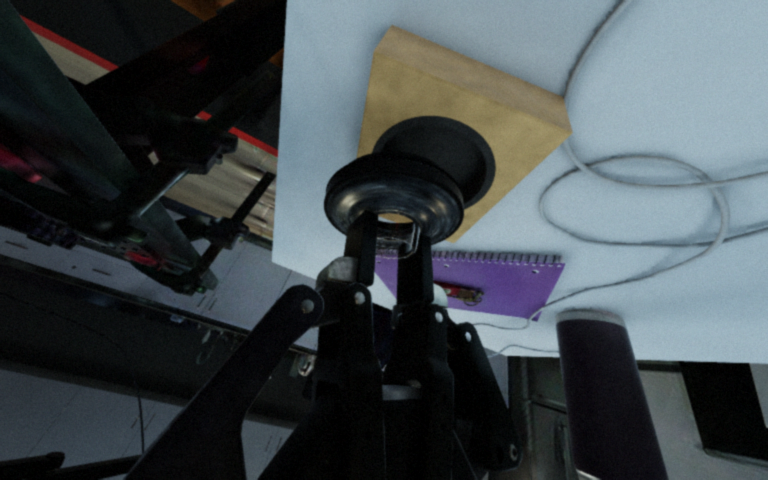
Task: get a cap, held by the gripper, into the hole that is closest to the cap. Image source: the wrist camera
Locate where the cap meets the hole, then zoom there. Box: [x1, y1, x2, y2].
[320, 0, 660, 340]
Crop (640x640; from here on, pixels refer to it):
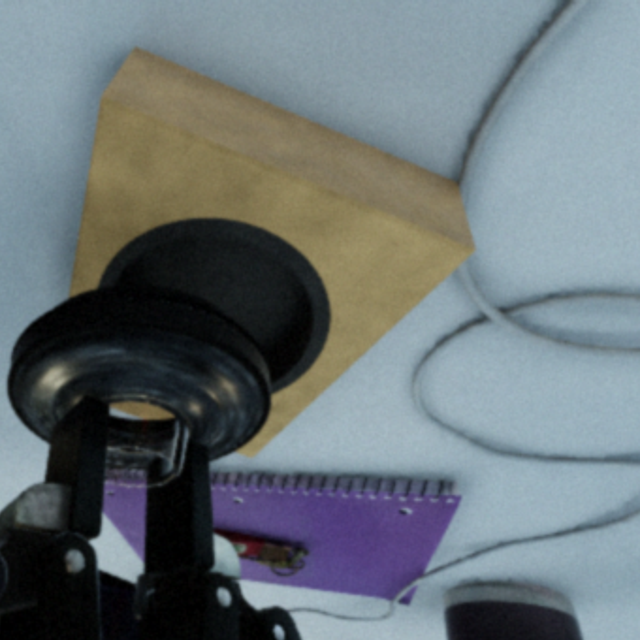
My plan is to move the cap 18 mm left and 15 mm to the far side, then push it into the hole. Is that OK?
No. That move goes the wrong way. Swing the cap's back end 10 degrees left and 4 degrees to the near side, pivoting on its leading end. Move the cap 18 mm right and 15 mm to the far side. Then guide it straight in.
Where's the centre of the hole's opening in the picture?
(204, 330)
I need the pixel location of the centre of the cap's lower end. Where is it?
(139, 372)
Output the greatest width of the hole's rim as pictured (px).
205
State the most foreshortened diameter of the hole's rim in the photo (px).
161
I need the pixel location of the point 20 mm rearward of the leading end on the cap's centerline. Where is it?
(134, 427)
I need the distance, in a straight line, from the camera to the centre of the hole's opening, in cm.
18.1 cm
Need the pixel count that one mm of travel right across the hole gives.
2.6
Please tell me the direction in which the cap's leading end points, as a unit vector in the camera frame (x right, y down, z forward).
[0.09, -0.88, 0.46]
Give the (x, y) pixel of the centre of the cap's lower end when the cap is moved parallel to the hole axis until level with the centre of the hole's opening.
(166, 287)
